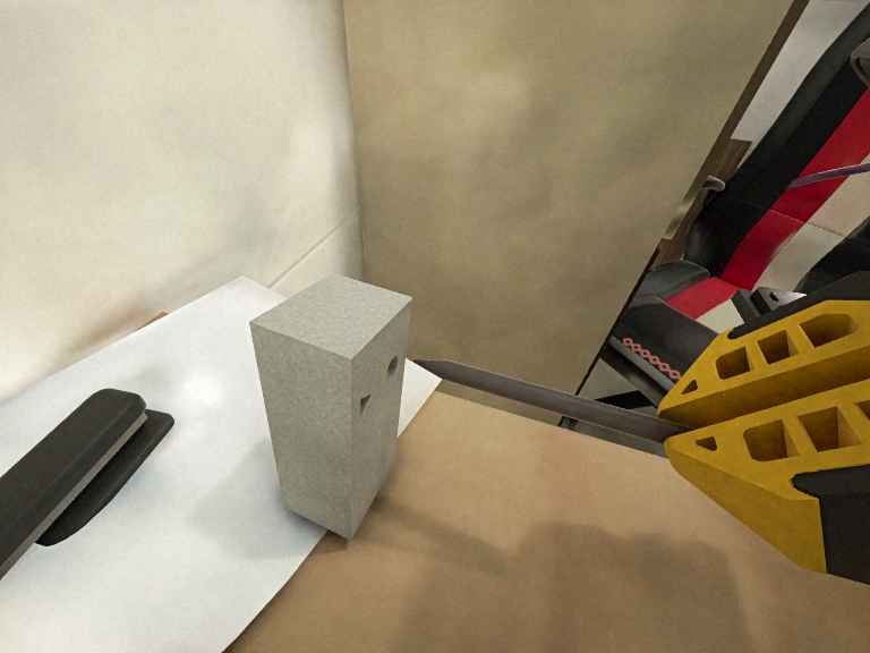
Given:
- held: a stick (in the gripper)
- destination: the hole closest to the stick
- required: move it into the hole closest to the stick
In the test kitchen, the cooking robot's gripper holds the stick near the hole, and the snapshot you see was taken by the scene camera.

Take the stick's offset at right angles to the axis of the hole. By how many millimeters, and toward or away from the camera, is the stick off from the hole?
4 mm away from the camera.
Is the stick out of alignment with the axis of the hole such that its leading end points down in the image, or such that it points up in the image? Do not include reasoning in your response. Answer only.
down
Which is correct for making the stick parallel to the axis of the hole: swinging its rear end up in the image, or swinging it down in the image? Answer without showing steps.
down
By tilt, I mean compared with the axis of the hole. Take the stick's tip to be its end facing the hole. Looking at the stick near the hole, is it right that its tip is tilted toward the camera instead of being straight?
No
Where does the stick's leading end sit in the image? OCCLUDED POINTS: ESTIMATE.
[412, 360]
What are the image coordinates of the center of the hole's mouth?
[392, 367]
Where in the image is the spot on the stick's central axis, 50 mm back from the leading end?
[534, 395]
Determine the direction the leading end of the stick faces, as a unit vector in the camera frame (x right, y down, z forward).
[-0.94, -0.24, 0.26]
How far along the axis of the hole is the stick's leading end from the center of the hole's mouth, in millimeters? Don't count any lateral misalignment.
6 mm
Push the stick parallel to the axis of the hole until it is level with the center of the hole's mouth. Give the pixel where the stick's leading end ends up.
[399, 356]
